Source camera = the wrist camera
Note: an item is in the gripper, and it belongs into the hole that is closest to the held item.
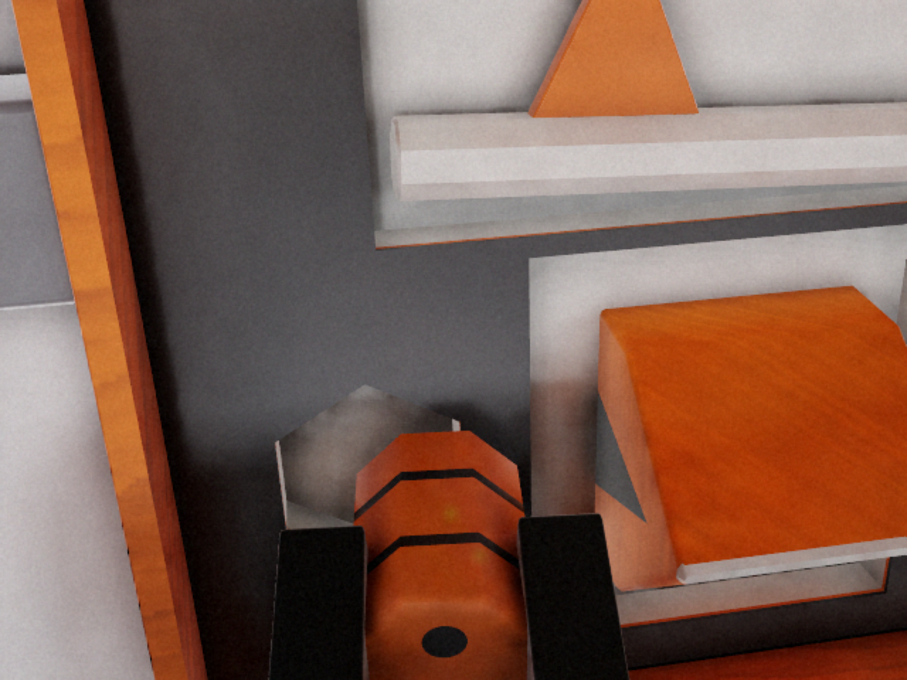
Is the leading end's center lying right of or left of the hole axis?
Right
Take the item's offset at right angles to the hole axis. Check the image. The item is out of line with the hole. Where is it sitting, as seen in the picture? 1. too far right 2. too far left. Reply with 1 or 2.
1
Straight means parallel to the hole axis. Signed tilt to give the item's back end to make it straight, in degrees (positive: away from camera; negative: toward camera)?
-7°
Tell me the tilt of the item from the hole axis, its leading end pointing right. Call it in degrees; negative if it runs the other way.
8
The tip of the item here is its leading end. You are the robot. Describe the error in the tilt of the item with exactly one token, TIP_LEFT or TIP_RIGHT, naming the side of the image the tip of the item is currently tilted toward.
TIP_RIGHT
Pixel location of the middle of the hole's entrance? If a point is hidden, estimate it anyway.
x=373, y=478
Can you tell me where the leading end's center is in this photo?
x=438, y=491
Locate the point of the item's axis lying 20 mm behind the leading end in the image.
x=445, y=658
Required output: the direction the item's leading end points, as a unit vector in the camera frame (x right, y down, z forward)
[-0.04, -0.53, 0.85]
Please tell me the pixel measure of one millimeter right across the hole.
10.2
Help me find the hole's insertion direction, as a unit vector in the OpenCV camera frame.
[-0.15, -0.40, 0.91]
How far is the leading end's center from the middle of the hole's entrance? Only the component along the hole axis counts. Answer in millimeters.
4.1 mm
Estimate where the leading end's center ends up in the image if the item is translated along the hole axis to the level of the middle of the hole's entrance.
x=432, y=468
